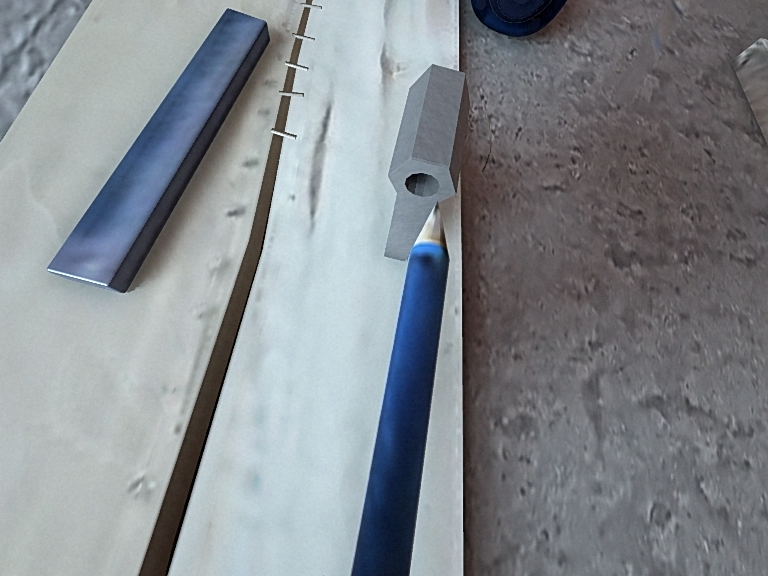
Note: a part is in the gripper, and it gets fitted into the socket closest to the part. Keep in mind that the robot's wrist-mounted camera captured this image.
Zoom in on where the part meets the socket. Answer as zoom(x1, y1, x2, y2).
zoom(370, 160, 530, 320)
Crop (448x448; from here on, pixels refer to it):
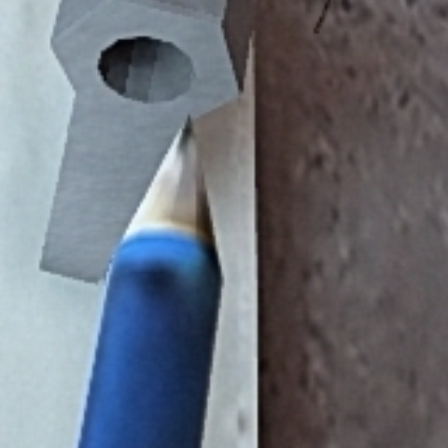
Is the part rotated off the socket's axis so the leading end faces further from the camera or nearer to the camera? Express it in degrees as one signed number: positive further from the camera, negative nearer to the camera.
+1
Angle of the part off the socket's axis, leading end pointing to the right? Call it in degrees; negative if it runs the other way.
-1
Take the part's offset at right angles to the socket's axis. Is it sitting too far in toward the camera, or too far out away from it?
Too far out away from it
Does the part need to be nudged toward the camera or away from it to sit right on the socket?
Toward it
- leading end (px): (190, 113)
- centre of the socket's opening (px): (146, 71)
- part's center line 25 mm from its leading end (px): (146, 395)
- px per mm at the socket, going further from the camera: 8.2
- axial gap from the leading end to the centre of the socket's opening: 1.4 mm
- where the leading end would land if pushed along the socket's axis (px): (192, 99)
